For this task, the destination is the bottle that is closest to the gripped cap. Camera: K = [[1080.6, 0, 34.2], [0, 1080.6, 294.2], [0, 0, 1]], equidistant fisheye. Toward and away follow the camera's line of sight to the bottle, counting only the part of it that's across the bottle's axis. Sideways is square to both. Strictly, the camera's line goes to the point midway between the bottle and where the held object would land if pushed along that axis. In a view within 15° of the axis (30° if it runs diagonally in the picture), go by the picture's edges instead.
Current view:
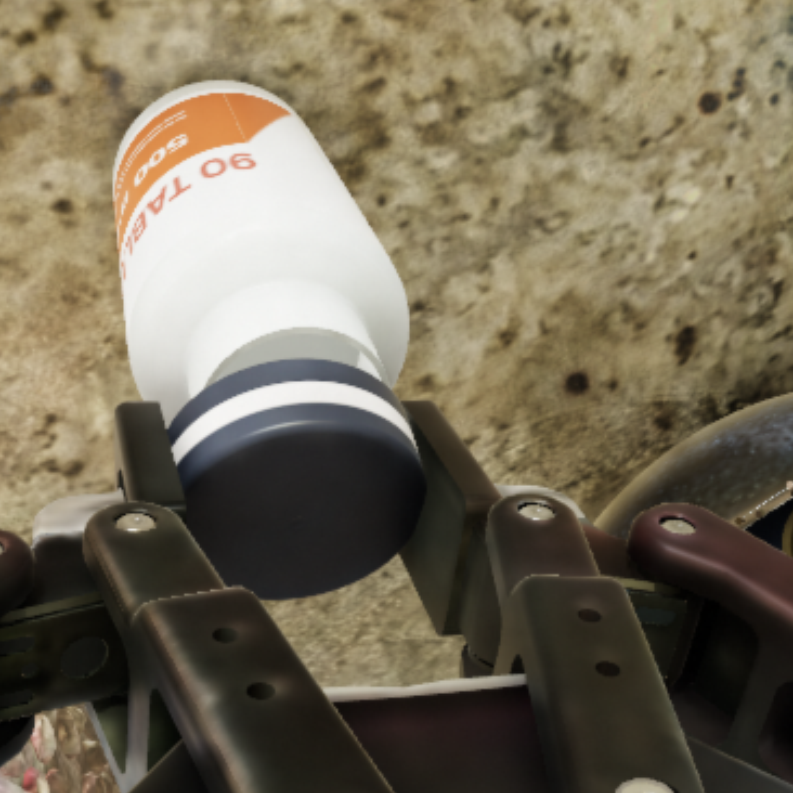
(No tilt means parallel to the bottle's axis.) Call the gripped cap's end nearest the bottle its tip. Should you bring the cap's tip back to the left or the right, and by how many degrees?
The left, 3.5°

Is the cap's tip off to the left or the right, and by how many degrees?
The right, 3.5°

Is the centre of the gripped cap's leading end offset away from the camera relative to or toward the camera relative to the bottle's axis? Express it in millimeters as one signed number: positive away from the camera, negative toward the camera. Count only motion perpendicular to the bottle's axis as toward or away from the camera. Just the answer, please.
3.5

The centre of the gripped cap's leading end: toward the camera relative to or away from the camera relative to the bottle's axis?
away

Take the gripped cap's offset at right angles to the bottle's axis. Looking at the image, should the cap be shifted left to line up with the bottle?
No

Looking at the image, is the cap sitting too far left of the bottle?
Yes

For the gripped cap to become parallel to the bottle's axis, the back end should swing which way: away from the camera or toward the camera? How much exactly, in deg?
toward, 9.3 degrees

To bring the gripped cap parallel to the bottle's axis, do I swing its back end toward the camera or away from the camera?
toward

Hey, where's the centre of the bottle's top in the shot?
[295, 414]

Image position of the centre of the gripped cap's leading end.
[284, 453]

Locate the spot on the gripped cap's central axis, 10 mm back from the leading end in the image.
[294, 501]

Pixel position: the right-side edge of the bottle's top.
[390, 384]

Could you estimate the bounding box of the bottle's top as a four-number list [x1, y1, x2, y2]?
[196, 327, 391, 494]

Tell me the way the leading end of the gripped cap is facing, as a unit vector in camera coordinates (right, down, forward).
[0.03, -0.60, 0.80]

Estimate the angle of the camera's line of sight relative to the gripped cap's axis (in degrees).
46.6 degrees

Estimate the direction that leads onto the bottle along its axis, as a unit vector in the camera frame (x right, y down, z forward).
[0.03, -0.46, 0.89]

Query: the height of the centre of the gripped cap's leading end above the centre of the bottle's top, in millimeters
4.2 mm

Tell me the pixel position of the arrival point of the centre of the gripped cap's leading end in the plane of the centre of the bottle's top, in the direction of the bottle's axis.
[280, 438]
